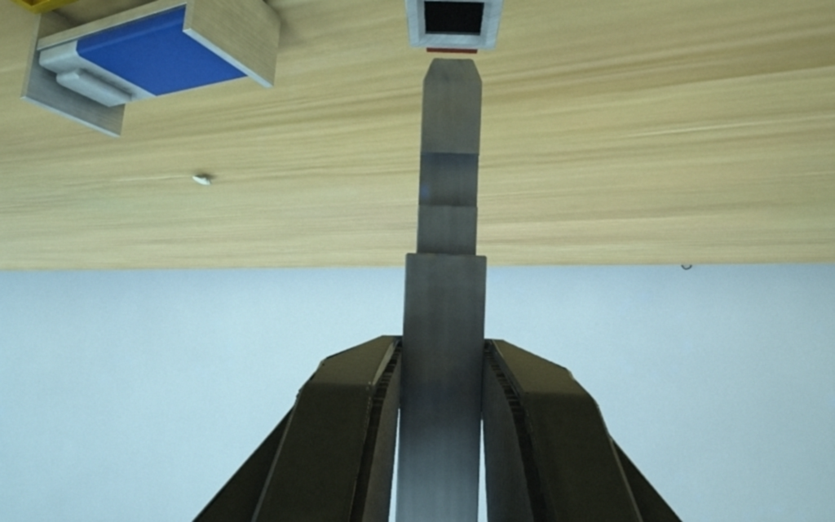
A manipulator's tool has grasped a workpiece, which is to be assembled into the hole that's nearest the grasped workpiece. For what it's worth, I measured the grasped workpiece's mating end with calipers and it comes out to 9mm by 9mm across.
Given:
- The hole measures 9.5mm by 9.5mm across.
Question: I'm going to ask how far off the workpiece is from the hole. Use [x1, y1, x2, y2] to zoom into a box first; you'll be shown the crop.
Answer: [310, 0, 590, 280]
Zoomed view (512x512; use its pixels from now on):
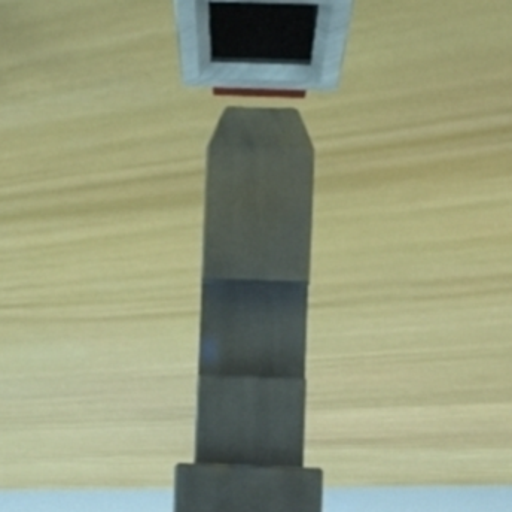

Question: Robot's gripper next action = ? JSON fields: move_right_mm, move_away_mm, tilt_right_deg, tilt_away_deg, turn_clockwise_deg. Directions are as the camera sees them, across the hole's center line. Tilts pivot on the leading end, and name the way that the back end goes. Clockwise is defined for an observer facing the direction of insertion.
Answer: {"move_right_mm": -0.2, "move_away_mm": 0.0, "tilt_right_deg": -1, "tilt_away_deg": -8, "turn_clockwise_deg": -1}

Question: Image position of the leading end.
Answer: [260, 120]

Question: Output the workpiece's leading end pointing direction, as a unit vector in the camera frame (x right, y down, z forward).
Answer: [0.04, -1.00, 0.03]

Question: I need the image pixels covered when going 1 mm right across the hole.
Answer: 11.3

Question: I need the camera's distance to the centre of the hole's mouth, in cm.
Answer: 9.7 cm

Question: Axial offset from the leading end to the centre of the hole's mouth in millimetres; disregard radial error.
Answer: 7.3 mm

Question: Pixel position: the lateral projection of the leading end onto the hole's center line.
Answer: [257, 119]

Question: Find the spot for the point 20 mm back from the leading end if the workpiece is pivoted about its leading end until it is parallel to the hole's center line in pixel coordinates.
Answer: [249, 341]

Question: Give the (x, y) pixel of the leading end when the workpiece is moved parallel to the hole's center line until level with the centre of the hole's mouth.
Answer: [263, 43]

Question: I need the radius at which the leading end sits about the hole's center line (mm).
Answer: 0.2

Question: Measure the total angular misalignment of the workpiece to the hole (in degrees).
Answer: 8
